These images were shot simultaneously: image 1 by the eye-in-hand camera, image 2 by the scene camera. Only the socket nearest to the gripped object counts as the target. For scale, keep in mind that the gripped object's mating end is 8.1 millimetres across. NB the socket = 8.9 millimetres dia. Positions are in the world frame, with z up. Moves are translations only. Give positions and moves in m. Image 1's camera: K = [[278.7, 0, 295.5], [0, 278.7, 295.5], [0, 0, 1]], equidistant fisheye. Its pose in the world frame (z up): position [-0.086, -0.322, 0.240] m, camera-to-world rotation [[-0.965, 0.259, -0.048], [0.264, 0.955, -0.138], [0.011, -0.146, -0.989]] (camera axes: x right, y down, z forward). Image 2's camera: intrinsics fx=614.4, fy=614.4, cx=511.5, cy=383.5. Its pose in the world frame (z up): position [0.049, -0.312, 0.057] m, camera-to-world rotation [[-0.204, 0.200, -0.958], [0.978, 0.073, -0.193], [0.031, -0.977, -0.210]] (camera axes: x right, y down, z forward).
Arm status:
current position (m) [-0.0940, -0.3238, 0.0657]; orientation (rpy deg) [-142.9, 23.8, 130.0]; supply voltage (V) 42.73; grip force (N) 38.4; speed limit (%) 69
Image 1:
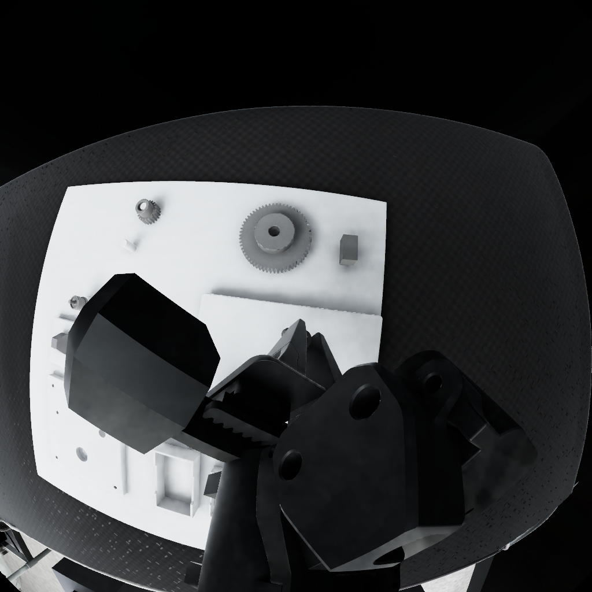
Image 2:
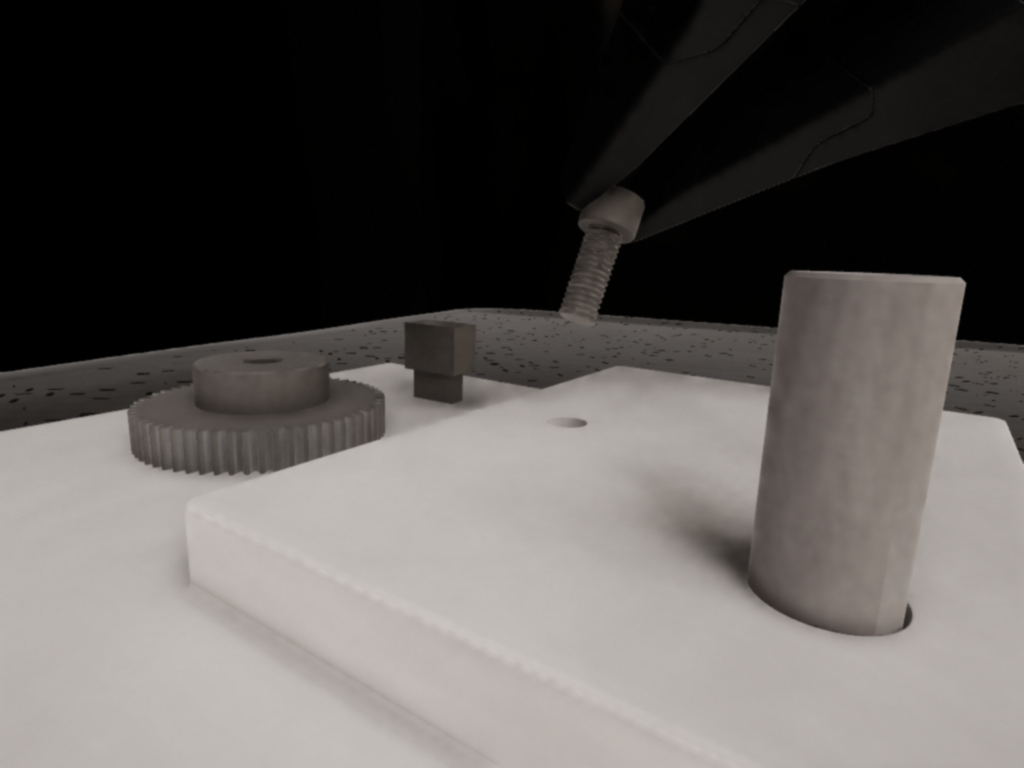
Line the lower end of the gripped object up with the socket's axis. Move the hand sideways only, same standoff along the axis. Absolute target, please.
[-0.0952, -0.3248, 0.0657]
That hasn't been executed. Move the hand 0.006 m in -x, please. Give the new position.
[-0.1000, -0.3238, 0.0657]
